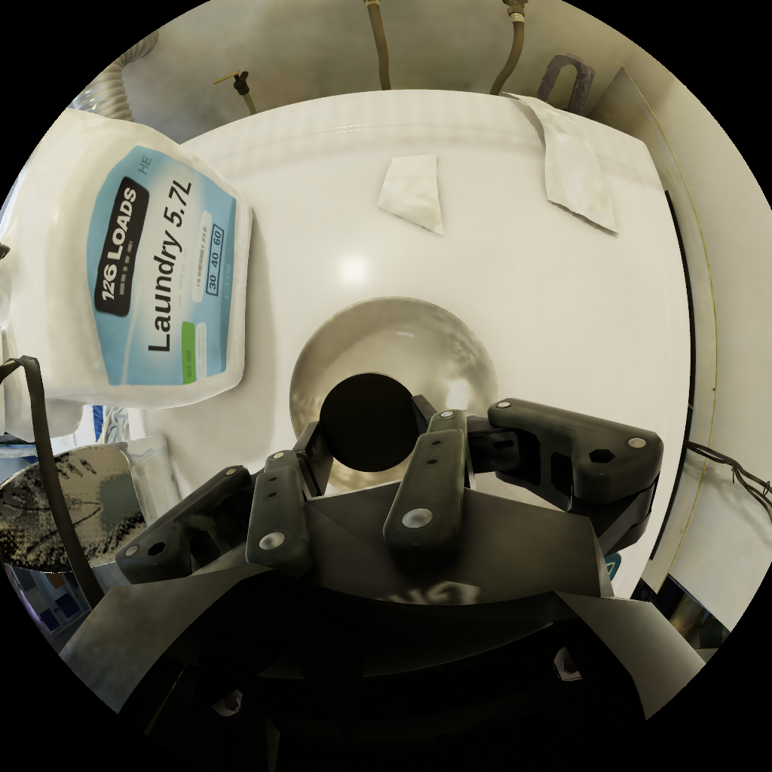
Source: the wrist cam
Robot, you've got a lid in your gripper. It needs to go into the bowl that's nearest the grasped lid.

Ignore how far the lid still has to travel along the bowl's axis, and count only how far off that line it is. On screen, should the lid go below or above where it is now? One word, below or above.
above
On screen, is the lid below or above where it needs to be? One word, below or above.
below
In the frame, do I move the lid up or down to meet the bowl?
up
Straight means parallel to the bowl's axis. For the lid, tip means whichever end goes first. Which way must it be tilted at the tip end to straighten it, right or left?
right
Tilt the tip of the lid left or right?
Right
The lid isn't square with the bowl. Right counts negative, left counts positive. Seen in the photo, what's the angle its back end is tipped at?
-7°
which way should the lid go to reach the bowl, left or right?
right
